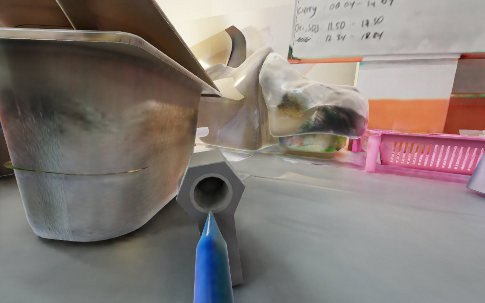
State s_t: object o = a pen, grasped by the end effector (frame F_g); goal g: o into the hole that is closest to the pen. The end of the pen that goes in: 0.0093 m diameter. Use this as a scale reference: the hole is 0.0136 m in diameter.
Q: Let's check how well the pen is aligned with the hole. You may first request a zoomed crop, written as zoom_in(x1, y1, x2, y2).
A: zoom_in(160, 150, 290, 280)
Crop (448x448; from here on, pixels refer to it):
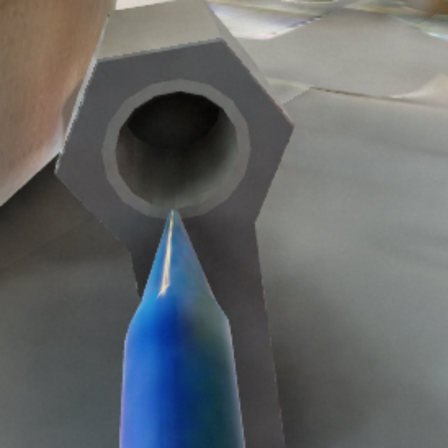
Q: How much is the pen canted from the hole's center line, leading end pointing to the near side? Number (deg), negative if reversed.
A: 11.2
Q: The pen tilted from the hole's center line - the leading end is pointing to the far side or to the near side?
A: near side
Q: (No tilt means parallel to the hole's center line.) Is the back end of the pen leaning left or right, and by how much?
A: Left, 1.6°
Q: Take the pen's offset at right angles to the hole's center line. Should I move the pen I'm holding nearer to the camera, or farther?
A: I should move it nearer.
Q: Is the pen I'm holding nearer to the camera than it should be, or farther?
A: It's farther than it should be.
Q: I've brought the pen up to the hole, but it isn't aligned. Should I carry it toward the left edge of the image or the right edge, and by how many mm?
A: The right edge, 1 mm
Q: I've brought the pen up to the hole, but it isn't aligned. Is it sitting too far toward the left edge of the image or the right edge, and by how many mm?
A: The left edge, 1 mm
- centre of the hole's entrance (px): (177, 150)
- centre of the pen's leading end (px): (173, 214)
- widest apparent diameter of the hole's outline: 124 px
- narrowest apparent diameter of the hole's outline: 114 px
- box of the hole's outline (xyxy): [114, 91, 238, 208]
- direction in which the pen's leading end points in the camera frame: [-0.17, -0.35, 0.92]
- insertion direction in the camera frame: [-0.19, -0.16, 0.97]
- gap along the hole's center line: 1 mm
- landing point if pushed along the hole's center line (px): (173, 210)
